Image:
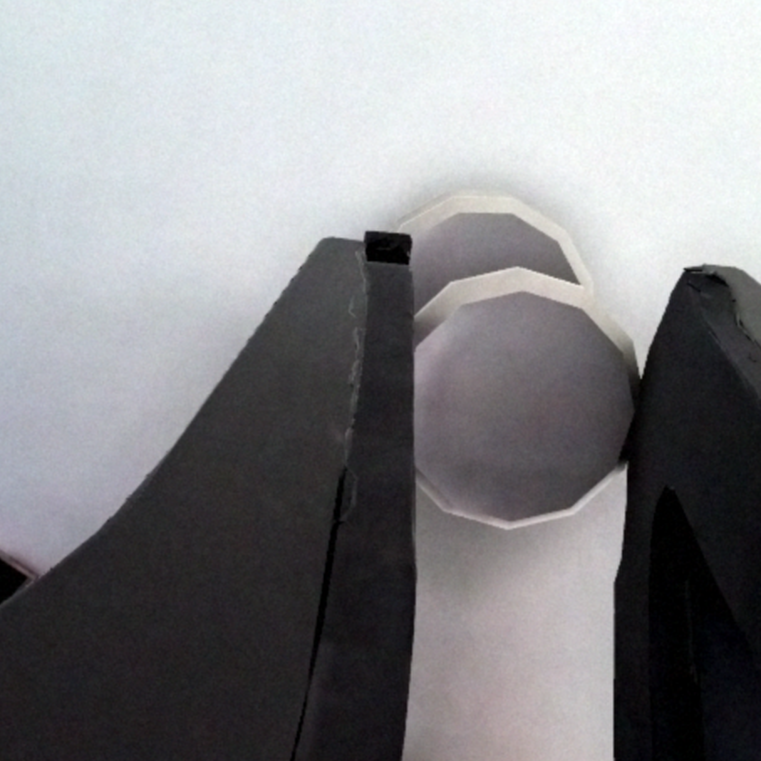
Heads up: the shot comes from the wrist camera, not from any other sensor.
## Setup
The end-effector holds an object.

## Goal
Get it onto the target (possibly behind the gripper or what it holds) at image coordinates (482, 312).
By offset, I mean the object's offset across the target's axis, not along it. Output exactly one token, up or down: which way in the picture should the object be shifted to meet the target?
up

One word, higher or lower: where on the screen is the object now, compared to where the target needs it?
lower

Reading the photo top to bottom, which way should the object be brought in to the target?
Toward the top

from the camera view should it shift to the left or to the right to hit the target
to the left
